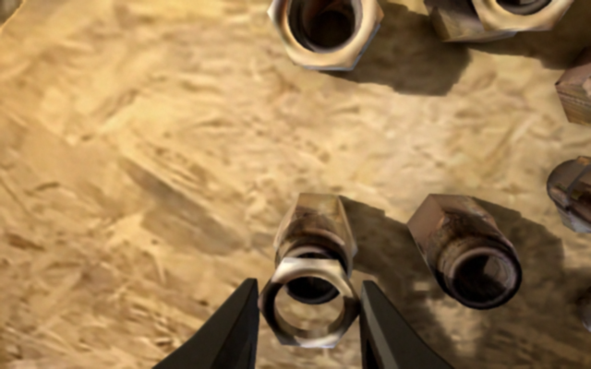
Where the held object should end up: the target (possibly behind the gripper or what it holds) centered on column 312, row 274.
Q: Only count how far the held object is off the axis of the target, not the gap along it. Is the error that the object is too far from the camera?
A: Yes

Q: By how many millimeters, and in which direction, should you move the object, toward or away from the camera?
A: 2 mm toward the camera

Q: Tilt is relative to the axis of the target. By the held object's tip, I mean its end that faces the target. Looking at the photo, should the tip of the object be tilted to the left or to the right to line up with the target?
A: To the right.

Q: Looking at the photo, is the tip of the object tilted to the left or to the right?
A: To the left.
